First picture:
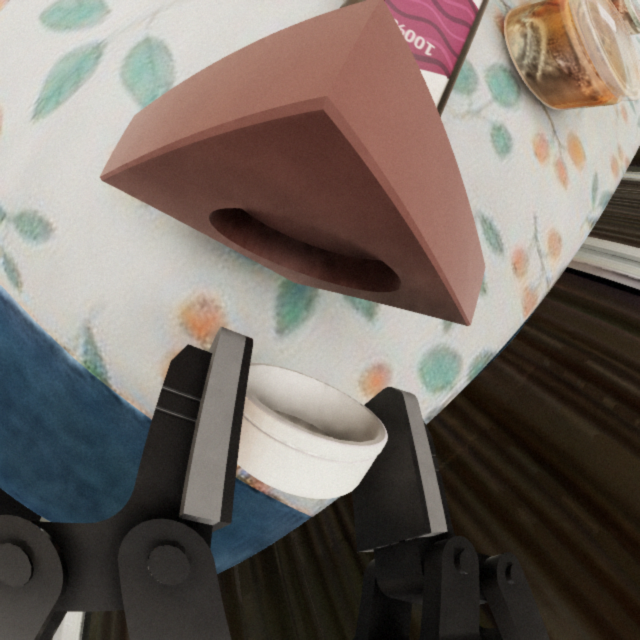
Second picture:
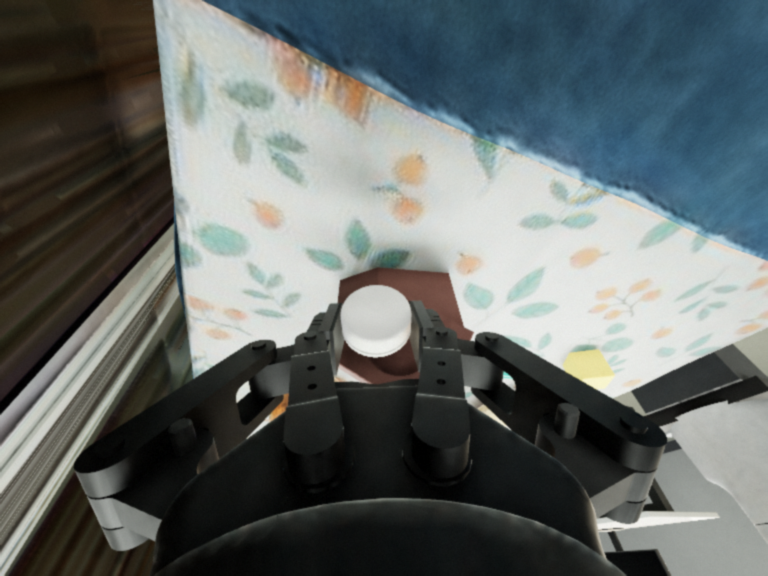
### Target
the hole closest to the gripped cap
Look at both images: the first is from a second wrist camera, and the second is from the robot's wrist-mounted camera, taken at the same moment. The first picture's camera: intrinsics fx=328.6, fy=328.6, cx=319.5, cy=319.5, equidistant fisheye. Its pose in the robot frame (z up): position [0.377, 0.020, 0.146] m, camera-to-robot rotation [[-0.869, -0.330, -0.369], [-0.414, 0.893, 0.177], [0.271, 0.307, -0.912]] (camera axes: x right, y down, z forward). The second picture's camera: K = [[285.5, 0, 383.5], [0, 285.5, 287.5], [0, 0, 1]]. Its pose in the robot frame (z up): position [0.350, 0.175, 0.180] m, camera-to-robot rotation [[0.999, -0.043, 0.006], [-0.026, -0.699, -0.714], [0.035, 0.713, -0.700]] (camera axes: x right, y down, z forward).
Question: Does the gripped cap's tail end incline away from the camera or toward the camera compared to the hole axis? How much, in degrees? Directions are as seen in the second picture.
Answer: 9 deg away

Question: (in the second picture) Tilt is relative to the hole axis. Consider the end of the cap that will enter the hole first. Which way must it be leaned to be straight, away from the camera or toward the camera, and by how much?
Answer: Away from the camera, 9°
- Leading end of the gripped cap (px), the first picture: (312, 399)
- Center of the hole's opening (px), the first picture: (303, 255)
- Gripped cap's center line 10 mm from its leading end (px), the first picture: (295, 436)
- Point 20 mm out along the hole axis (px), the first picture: (271, 344)
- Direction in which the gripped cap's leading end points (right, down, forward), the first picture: [0.40, -0.91, -0.09]
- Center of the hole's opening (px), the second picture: (398, 341)
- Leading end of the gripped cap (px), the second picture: (376, 325)
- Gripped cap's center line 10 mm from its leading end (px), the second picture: (376, 315)
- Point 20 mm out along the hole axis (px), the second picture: (399, 329)
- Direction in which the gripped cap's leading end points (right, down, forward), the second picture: [0.01, 0.63, 0.77]
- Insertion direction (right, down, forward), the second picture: [0.02, 0.50, 0.87]
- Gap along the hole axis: 29 mm
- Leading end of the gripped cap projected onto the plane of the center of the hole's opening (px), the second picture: (378, 343)
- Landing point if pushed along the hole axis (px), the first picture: (355, 278)

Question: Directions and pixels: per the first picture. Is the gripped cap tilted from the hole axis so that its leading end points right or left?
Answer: Right

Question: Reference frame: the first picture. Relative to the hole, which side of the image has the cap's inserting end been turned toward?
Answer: Right

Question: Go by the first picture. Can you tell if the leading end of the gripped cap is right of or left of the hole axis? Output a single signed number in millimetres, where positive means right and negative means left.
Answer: +12

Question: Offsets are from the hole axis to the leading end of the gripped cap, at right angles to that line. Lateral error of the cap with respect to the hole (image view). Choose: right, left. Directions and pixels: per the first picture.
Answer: Right
